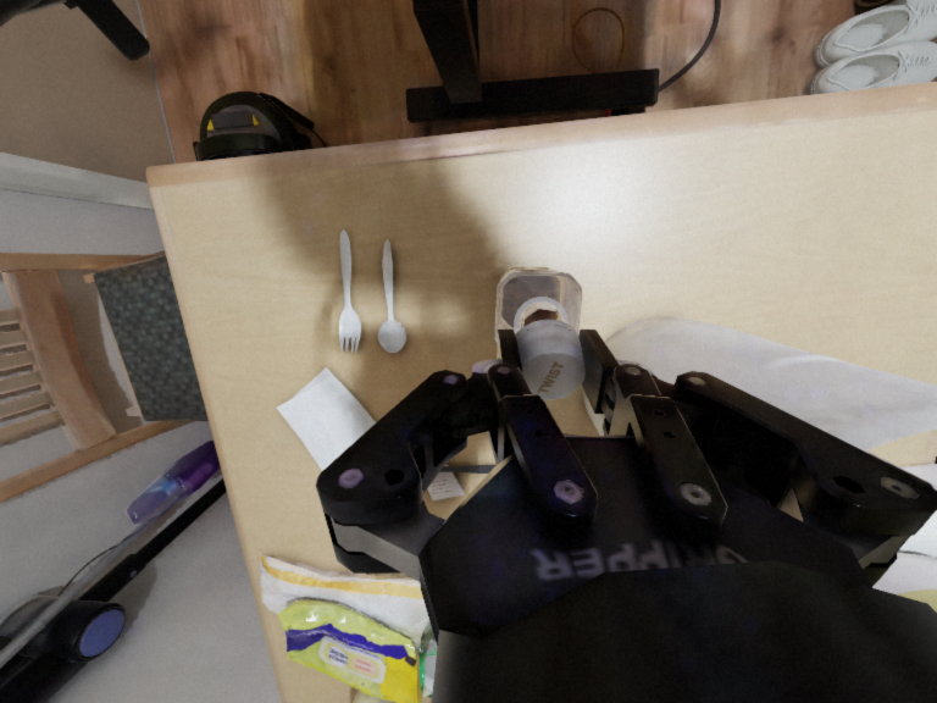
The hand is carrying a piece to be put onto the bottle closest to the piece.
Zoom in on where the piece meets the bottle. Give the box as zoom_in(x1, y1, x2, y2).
zoom_in(480, 260, 620, 400)
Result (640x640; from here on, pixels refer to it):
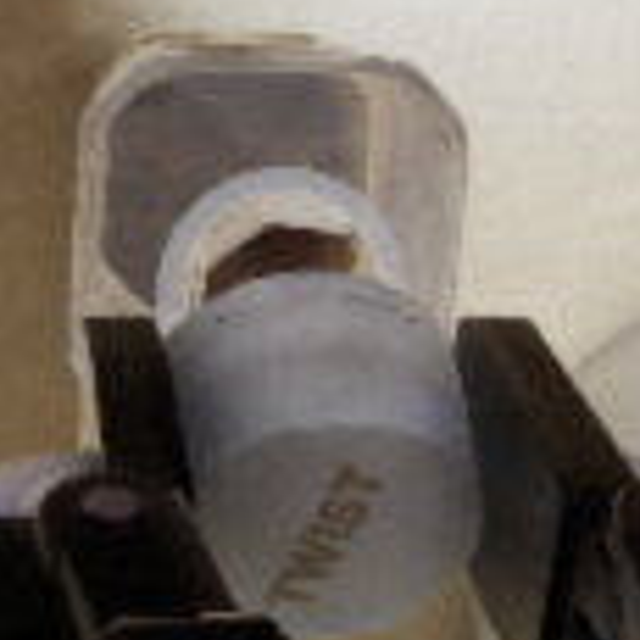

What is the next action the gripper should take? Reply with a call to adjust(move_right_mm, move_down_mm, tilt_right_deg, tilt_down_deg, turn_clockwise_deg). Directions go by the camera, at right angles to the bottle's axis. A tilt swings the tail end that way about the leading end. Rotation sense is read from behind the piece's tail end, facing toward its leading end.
adjust(1.8, -2.4, -4, -26, 0)
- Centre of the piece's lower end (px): (296, 395)
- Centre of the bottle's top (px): (291, 318)
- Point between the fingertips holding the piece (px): (294, 399)
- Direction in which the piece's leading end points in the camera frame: [0.03, -0.65, 0.76]

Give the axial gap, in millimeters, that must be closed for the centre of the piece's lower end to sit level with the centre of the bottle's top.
Unclear from nearly end-on: probably 16 to 37 mm. A side view would help.
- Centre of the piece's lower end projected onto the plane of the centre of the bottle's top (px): (275, 337)
